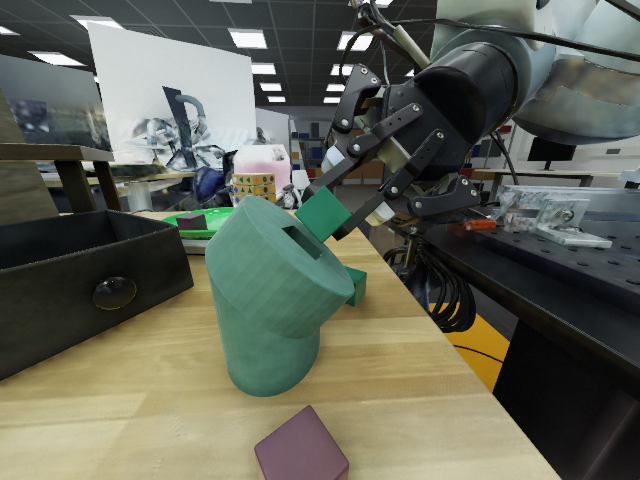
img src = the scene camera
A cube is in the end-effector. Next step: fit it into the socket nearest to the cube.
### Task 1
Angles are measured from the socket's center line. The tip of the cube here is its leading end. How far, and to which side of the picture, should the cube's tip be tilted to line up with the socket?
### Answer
6° to the right

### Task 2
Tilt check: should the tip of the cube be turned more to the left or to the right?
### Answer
right

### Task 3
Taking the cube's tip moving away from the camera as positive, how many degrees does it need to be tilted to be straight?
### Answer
11°

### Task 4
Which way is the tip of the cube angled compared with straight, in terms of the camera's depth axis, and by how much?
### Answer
Toward the camera, 11°

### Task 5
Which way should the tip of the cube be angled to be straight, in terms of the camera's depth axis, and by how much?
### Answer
Away from the camera, 11°

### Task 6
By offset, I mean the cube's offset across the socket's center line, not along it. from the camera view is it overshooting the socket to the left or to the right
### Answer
to the left

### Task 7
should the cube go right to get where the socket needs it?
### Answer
yes
